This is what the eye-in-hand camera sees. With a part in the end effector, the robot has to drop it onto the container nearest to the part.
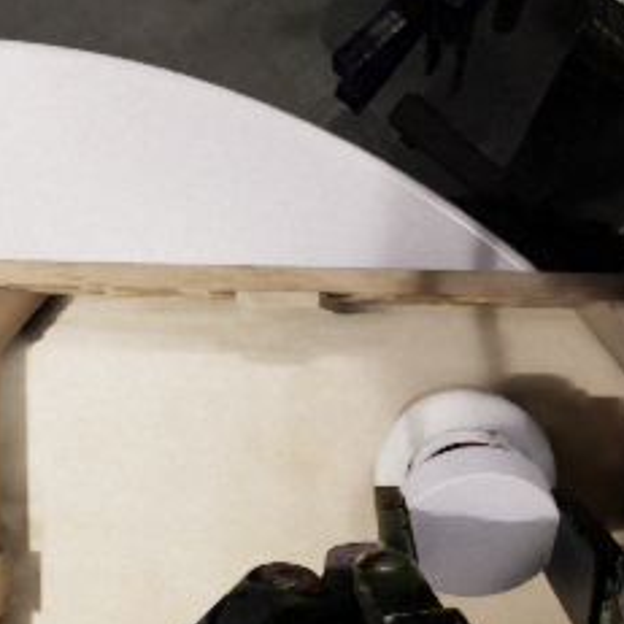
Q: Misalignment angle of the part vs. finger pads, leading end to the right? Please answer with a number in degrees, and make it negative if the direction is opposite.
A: 0
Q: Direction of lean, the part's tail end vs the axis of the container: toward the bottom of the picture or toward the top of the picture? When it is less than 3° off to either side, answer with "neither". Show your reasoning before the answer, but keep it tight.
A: Leading end at (471, 510)
10 mm back along its center line: (478, 536)
If it were straight, that would be at (474, 520)
The difference has a component of 17.4 px toward the bottom of the picture
At about 4.05 px/mm, that's 17.4 / 4.05 = 4.3 mm
Its tail end leans asin(4.3 / 10) = 25° that way, so its leading end points toward the top of the picture
So: down
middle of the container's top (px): (468, 498)
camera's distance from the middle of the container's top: 18.3 cm
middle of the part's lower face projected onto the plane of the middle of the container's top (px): (468, 499)
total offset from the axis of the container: 0.3 mm
